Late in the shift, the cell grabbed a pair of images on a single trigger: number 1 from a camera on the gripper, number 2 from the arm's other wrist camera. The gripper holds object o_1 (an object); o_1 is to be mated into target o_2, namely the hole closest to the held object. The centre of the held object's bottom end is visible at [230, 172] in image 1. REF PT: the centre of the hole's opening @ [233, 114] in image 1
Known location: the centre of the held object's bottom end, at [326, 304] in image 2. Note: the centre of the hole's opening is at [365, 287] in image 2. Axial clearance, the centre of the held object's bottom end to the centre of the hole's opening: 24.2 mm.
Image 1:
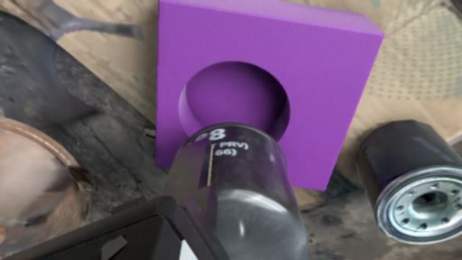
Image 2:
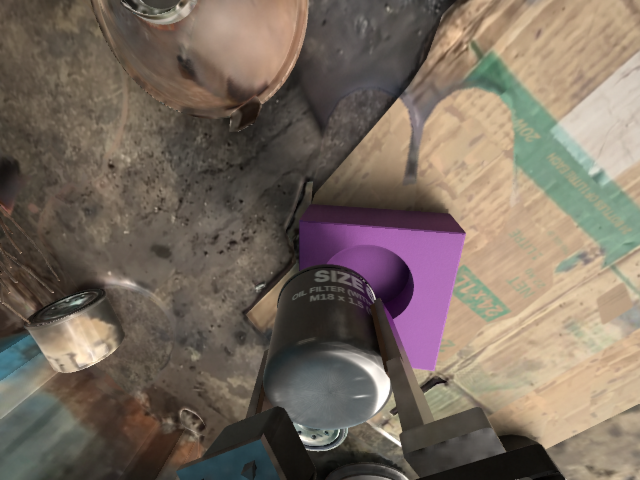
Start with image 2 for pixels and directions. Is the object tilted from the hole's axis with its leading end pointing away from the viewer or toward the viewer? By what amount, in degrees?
toward, 3°
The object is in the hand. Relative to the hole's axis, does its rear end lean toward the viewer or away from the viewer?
away
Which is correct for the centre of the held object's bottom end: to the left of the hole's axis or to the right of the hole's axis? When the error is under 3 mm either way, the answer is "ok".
left
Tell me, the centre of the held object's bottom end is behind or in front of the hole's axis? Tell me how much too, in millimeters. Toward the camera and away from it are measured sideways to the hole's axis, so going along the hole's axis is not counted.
behind, 4.1 mm
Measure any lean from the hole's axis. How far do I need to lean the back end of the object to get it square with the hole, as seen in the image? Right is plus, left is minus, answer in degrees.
-9°
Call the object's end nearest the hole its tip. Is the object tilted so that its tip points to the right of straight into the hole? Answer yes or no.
no
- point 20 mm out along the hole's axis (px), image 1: [231, 131]
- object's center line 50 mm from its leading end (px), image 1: [231, 228]
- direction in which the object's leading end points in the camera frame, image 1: [-0.01, -0.41, 0.91]
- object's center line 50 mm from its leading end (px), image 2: [328, 362]
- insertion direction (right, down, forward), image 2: [0.15, -0.37, 0.91]
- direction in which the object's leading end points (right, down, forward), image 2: [0.01, -0.43, 0.90]
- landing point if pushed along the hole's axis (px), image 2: [330, 286]
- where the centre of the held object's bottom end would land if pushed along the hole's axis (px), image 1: [232, 149]
